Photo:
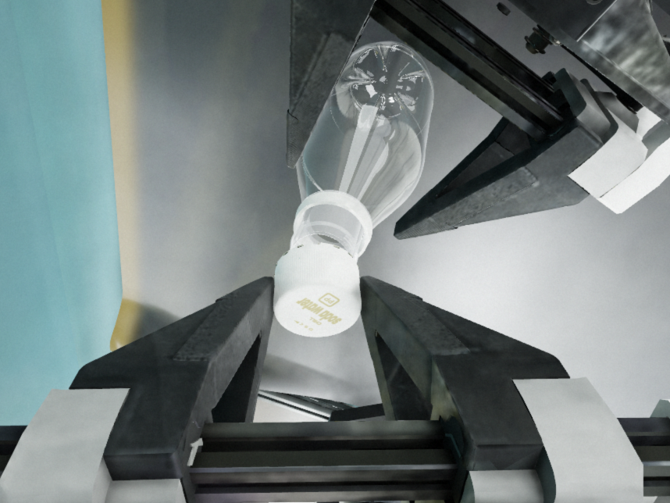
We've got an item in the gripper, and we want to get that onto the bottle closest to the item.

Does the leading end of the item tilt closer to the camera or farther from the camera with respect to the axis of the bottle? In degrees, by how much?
Closer, 2 degrees

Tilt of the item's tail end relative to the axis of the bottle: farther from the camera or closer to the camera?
Farther

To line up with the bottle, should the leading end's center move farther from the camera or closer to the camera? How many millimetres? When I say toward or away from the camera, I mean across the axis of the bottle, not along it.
Closer, 1.6 mm

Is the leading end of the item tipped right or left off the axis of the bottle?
Left

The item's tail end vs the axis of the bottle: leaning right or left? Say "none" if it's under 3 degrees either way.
Right
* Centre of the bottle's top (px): x=321, y=258
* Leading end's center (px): x=317, y=272
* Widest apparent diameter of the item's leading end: 84 px
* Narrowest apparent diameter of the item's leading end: 58 px
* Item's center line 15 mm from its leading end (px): x=317, y=304
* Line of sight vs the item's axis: 47 degrees
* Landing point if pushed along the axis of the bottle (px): x=320, y=262
